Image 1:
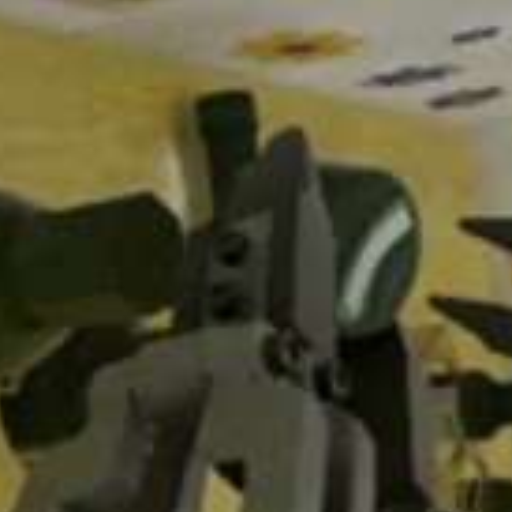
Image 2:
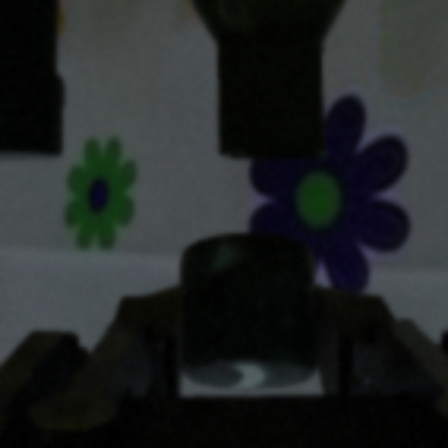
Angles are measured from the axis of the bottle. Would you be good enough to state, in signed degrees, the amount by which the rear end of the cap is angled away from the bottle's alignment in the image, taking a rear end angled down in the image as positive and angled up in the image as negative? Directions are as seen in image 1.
+14°
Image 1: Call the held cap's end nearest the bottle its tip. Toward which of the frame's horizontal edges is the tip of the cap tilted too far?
Toward the top edge
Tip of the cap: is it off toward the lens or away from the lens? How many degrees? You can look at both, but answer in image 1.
Away from the lens, 15°
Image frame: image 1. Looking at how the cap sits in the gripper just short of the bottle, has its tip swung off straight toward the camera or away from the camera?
Its tip has swung 15° away from the camera.
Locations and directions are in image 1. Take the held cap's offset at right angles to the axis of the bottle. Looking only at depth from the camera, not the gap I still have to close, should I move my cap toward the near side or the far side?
Toward the near side.
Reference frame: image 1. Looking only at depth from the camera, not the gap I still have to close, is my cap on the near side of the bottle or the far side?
It's on the far side.
